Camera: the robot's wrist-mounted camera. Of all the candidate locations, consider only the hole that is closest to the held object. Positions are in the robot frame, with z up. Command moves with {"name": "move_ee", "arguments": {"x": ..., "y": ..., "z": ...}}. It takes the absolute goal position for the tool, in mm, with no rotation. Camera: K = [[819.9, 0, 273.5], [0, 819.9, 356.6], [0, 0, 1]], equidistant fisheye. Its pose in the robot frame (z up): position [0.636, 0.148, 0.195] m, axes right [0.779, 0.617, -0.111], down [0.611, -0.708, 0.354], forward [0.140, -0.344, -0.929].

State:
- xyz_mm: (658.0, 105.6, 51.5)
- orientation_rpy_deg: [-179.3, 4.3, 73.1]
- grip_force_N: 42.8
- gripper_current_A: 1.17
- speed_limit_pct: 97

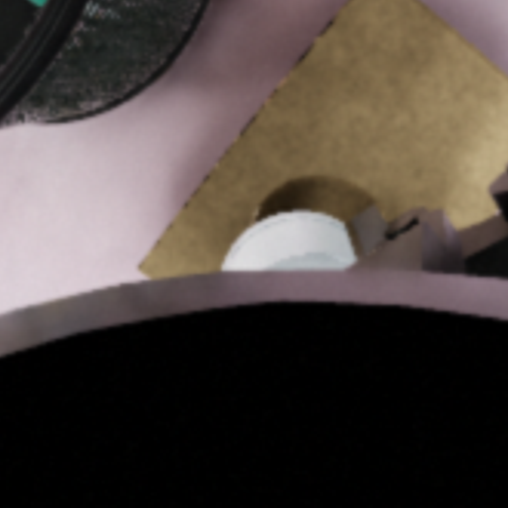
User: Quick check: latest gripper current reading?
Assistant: 1.17 A

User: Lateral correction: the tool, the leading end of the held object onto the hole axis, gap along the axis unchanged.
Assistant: {"name": "move_ee", "arguments": {"x": 658.2, "y": 111.0, "z": 51.5}}

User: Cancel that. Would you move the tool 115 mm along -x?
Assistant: {"name": "move_ee", "arguments": {"x": 543.0, "y": 105.6, "z": 51.5}}
